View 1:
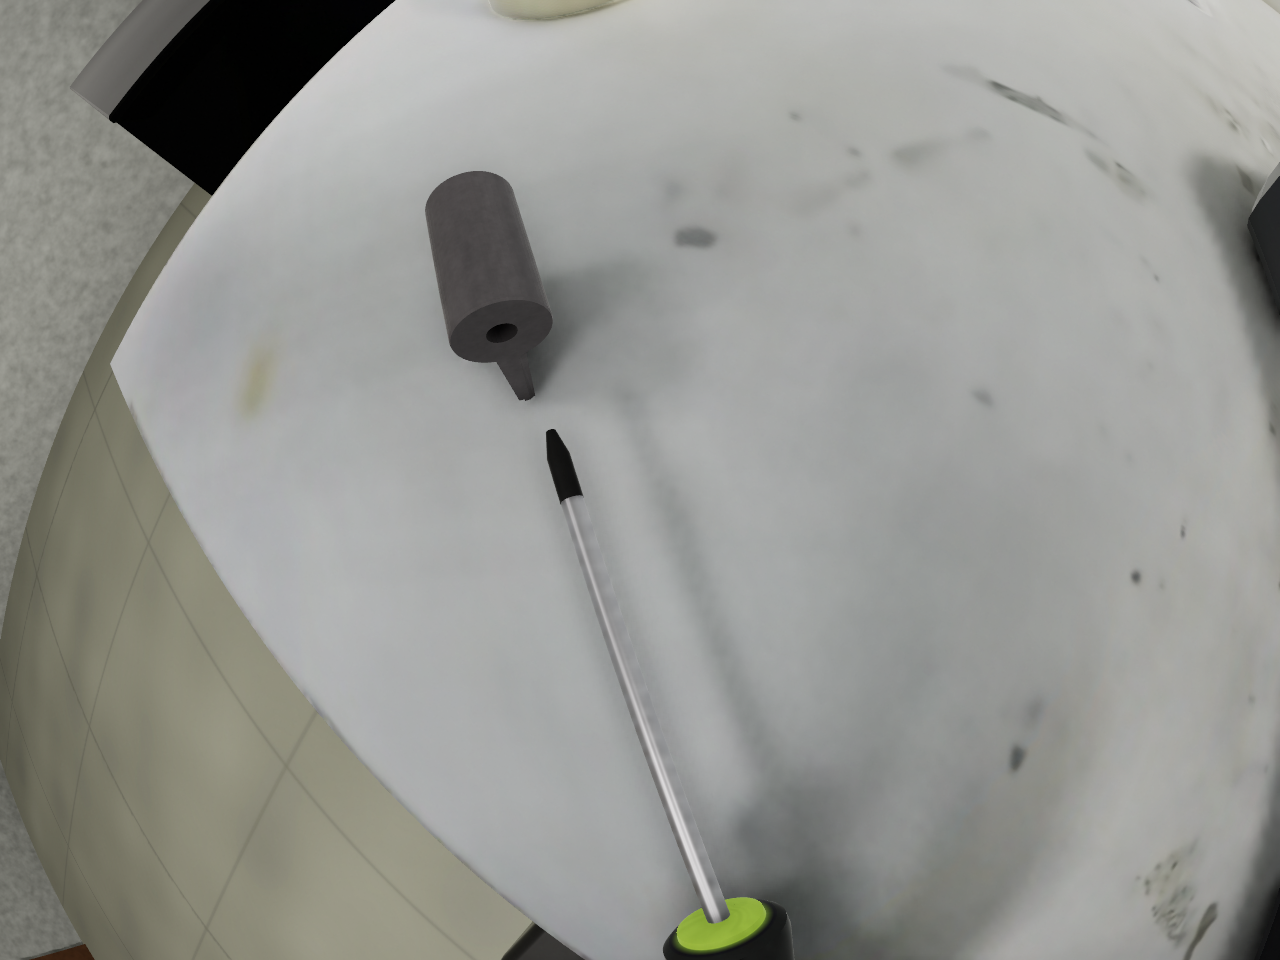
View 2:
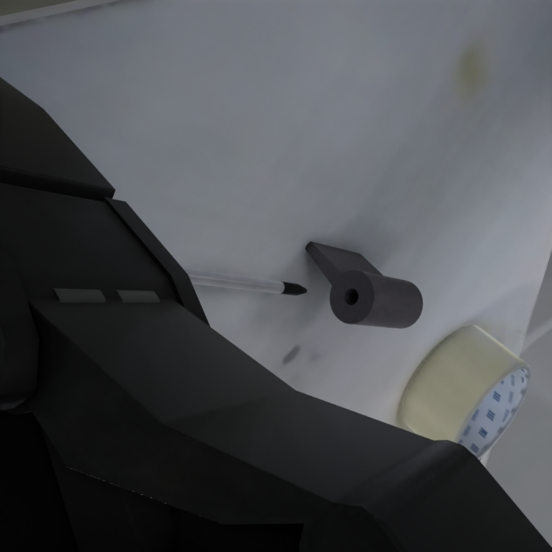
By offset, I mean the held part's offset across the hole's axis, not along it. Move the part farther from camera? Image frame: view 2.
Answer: No
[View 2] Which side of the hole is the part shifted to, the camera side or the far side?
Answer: The far side, 6 mm.
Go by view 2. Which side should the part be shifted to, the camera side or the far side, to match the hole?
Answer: The camera side, 6 mm.
